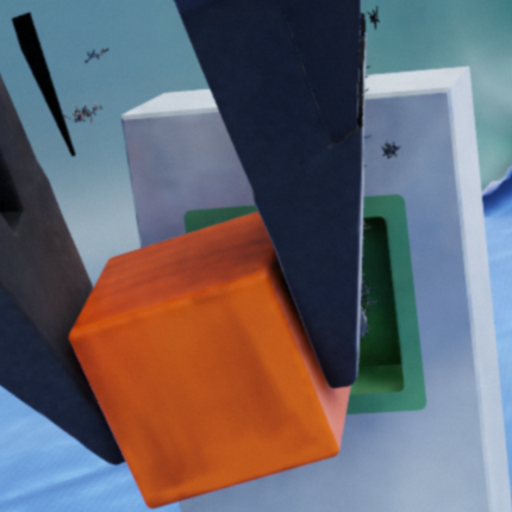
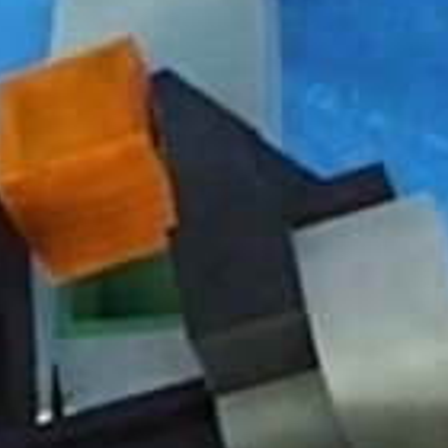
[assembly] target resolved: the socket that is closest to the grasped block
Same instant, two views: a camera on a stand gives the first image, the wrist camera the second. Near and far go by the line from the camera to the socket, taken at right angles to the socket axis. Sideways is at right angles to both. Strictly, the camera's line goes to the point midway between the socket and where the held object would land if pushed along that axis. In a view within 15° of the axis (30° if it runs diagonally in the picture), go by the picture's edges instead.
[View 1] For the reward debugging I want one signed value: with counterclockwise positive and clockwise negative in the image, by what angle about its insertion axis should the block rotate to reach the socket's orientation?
-12°
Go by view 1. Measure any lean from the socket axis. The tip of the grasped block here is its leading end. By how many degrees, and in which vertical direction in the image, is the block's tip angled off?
9° up
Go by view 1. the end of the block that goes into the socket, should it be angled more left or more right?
right
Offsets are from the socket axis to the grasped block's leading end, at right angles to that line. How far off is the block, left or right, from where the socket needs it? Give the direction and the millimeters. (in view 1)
4.2 mm left
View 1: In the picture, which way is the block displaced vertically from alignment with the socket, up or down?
Up
